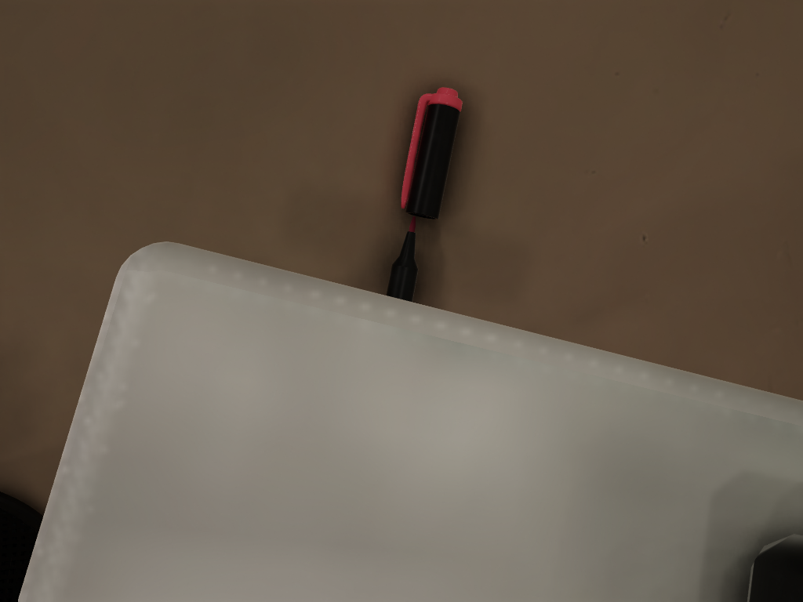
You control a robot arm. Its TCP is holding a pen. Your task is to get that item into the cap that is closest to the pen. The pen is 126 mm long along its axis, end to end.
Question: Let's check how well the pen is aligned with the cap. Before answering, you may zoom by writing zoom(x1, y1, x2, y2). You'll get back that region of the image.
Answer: zoom(370, 200, 470, 300)
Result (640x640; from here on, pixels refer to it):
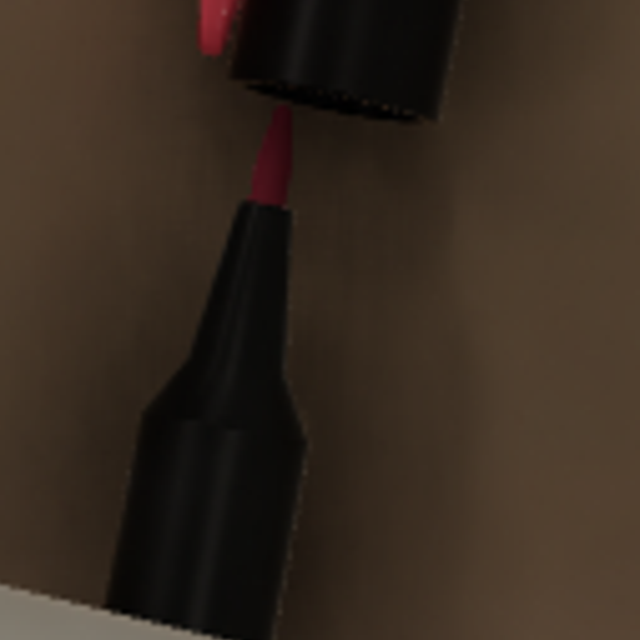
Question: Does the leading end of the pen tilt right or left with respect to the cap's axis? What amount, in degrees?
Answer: left, 1°
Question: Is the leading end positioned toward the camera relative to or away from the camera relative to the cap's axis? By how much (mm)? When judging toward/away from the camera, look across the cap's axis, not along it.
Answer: Hard to tell from this view: somewhere between 7.0 mm toward and 6.0 mm away. I'd look again from closer, or from another side.
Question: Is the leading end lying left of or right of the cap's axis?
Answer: left
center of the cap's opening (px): (332, 103)
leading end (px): (285, 103)
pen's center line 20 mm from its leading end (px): (209, 512)
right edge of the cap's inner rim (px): (421, 121)
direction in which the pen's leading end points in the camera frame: [0.18, -0.98, -0.05]
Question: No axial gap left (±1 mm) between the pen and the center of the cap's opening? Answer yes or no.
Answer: yes
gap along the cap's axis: 0.6 mm
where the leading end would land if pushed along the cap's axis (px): (287, 91)
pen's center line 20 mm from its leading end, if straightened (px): (199, 510)
